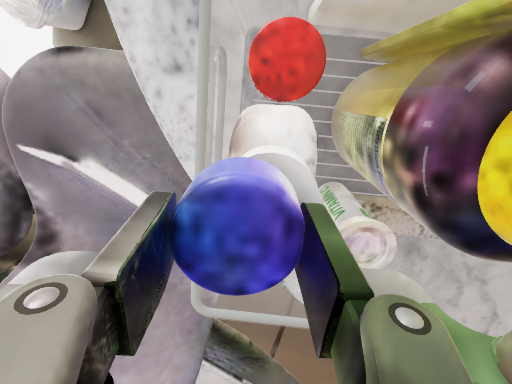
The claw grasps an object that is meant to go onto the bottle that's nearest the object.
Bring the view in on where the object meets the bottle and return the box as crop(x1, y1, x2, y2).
crop(120, 40, 420, 340)
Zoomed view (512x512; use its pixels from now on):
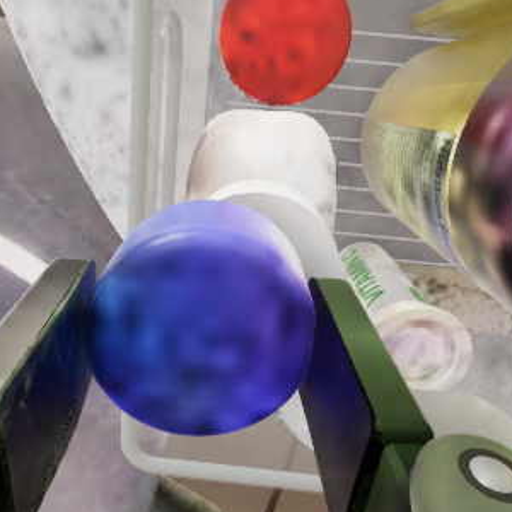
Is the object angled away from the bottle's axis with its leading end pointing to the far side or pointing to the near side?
near side
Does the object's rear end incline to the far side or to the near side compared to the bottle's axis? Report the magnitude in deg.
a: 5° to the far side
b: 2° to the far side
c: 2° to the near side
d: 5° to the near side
a
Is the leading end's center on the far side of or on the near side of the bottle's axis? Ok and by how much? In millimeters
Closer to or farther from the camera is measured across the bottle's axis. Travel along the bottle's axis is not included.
2.7 mm to the far side
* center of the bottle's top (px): (254, 281)
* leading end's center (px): (205, 297)
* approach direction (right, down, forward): [0.05, -0.32, 0.95]
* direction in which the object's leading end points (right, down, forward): [-0.01, -0.41, 0.91]
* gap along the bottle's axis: 5.2 mm
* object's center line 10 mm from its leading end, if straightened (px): (199, 320)
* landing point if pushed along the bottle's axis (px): (208, 287)
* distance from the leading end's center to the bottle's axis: 9.4 mm
